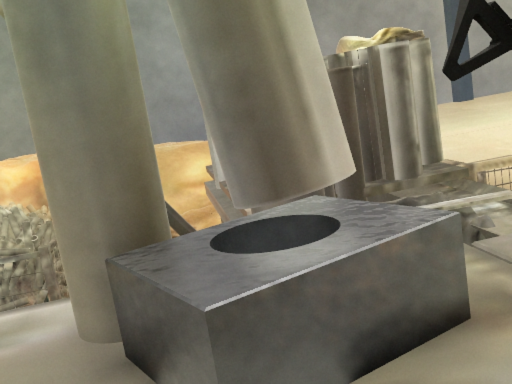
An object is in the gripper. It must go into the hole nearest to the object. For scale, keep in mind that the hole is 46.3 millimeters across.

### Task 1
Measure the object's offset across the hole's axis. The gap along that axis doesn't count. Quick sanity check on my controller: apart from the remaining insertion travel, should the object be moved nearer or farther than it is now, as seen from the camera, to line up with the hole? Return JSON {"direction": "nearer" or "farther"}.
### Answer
{"direction": "nearer"}

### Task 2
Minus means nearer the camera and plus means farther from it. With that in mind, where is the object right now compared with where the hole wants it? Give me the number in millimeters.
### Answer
+6.8 mm

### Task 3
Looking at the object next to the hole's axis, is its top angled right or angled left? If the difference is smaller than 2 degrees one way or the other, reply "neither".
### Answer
left

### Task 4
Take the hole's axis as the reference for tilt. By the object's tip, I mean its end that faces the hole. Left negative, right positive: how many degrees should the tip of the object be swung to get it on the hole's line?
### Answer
-8°

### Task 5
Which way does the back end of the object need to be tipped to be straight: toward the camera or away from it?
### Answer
The back end needs to be tipped toward the camera.
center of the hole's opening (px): [274, 232]
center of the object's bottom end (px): [294, 187]
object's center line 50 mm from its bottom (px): [252, 52]
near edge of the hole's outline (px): [275, 251]
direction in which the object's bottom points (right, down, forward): [0.30, 0.95, 0.12]
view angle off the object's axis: 82 degrees
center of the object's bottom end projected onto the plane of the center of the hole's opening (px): [299, 223]
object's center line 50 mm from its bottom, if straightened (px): [272, 46]
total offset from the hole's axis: 11.6 mm
